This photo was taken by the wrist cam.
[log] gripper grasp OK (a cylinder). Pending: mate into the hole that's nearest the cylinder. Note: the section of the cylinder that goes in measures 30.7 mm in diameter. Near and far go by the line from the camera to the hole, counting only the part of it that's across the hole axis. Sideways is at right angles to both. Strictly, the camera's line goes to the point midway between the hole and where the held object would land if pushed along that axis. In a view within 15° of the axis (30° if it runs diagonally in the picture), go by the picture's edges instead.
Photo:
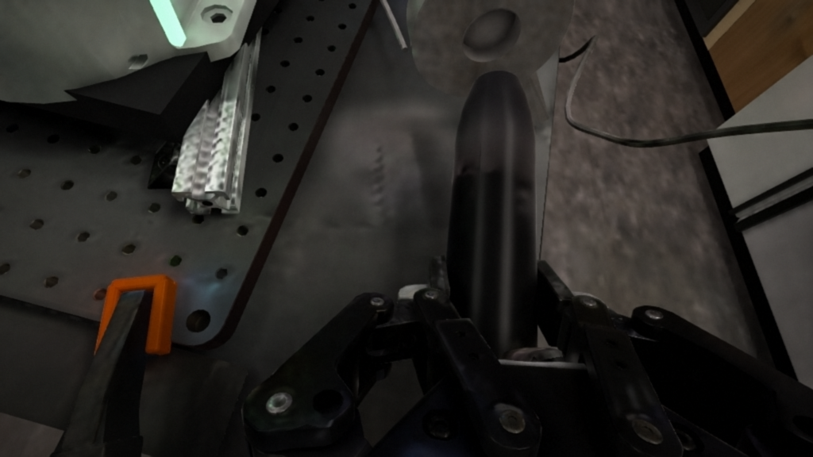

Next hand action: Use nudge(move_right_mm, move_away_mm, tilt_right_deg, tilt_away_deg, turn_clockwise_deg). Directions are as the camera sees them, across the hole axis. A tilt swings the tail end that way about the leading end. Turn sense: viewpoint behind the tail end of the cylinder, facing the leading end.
nudge(4.9, -8.9, 15, -1, 0)
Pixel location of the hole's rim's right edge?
(520, 22)
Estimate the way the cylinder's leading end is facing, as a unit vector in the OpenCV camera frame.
[0.11, -0.94, 0.31]
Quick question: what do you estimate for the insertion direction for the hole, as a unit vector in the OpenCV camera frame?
[-0.12, -0.90, 0.42]
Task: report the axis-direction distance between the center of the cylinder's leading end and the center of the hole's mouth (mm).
24.2 mm
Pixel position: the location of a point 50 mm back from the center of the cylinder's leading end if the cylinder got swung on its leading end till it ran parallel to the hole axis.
(520, 163)
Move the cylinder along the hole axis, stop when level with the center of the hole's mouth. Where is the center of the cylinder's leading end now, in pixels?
(486, 53)
